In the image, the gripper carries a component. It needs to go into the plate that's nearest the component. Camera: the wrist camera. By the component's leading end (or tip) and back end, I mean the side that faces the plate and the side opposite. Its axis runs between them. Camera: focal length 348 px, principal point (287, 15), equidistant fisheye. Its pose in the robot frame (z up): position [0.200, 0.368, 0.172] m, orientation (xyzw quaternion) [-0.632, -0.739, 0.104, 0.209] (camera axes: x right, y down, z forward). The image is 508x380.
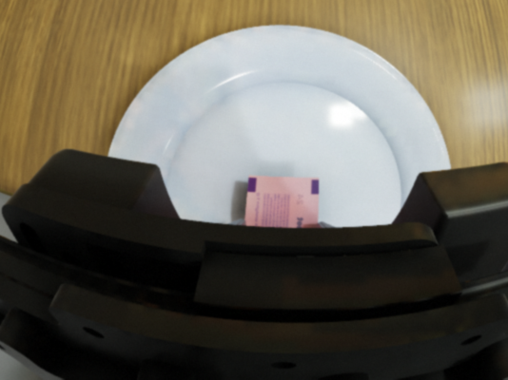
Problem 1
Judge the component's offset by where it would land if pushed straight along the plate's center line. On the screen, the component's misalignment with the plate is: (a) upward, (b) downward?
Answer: (b) downward
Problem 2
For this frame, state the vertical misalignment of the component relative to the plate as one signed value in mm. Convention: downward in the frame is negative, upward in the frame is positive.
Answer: -17.9 mm
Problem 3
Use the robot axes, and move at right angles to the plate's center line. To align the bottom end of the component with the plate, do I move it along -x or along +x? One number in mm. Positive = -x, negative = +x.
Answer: 18.7
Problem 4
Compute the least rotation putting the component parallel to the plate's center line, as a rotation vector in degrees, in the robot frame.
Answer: [-9, -1, 0]
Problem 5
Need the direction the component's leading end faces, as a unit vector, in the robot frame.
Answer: [-0.02, 0.15, -0.99]
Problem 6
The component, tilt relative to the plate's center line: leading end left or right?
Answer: right
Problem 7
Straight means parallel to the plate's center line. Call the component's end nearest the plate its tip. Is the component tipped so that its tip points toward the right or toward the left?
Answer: Its tip points toward the right.
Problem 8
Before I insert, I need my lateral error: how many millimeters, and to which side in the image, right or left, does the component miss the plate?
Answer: 7.5 mm, left
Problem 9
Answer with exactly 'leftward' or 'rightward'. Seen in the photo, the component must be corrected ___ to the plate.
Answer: rightward
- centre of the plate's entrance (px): (293, 200)
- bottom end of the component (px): (281, 238)
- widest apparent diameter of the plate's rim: 320 px
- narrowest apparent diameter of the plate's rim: 307 px
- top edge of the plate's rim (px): (293, 40)
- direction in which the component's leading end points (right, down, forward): [-0.02, 0.42, 0.91]
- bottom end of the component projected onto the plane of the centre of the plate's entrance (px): (278, 235)
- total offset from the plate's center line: 19.4 mm
